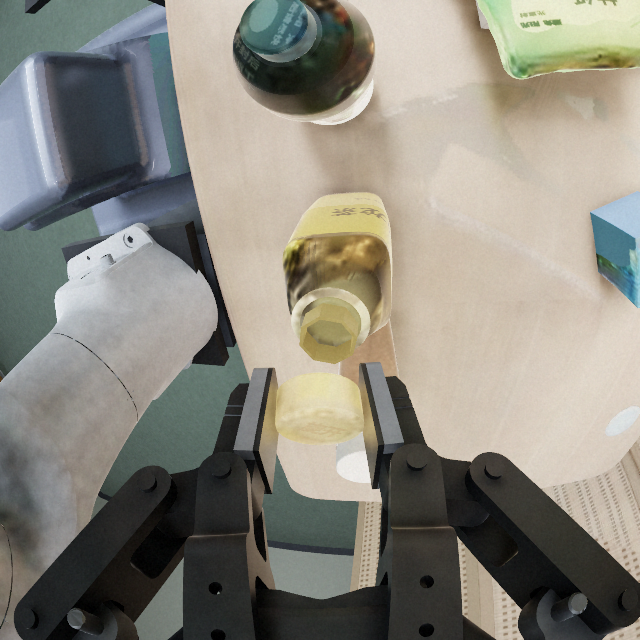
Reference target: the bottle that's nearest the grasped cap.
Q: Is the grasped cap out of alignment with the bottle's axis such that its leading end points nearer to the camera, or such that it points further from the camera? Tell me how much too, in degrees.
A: nearer, 10.5°
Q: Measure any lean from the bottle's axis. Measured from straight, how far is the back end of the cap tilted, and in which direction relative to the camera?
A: 10.5°, away from the camera
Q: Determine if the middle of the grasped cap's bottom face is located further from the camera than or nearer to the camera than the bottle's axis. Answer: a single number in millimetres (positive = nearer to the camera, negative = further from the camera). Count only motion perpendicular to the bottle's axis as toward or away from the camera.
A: -3.2
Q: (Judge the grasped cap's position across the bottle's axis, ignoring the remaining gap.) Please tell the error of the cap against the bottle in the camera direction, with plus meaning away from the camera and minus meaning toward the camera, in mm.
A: +3.2 mm
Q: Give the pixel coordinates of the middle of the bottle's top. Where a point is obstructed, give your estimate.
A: (327, 341)
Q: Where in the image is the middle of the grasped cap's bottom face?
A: (318, 394)
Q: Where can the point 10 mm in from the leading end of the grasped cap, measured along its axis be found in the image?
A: (318, 419)
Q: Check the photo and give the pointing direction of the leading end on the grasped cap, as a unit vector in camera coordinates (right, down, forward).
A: [-0.01, -0.71, 0.70]
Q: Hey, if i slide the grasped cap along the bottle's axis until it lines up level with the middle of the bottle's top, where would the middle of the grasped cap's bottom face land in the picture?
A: (327, 347)
